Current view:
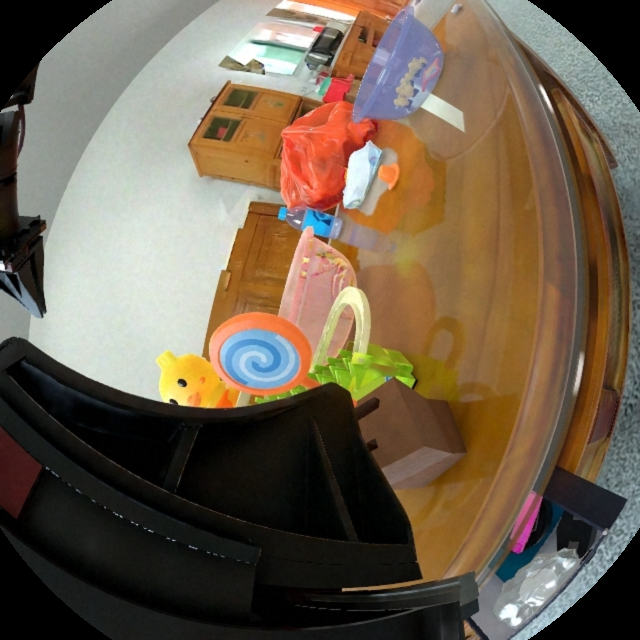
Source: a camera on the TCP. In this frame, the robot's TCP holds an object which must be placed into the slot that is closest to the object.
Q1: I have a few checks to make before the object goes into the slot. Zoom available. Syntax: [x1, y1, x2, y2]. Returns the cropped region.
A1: [200, 270, 430, 500]
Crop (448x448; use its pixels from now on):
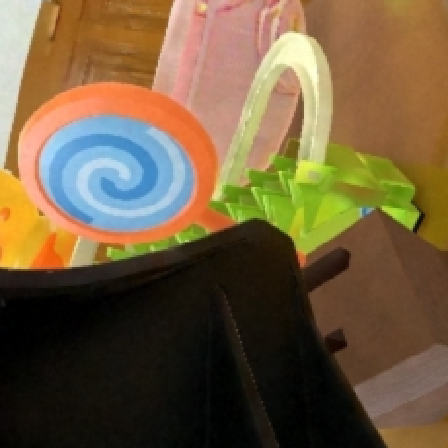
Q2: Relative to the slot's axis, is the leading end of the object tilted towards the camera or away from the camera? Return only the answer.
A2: towards
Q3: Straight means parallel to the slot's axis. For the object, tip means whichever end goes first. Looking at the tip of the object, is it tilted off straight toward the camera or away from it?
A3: Toward
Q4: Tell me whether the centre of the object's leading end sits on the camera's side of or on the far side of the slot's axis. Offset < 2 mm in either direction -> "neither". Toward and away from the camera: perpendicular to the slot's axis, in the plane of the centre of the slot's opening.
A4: camera's side
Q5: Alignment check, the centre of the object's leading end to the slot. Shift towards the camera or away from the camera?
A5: away
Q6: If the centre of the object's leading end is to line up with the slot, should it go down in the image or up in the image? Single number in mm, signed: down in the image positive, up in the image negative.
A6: 2
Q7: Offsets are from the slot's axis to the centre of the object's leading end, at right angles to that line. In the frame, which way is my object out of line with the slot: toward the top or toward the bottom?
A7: top
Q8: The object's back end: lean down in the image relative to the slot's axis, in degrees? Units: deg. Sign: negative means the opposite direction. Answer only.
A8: 0
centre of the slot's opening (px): (314, 275)
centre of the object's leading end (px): (302, 262)
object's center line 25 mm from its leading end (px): (226, 227)
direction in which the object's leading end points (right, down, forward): [0.77, 0.49, 0.40]
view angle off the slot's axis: 39°
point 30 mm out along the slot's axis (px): (242, 244)
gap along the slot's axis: 12 mm
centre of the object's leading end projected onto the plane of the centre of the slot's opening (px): (327, 273)
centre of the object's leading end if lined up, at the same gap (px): (289, 264)
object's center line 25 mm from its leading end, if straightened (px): (236, 232)
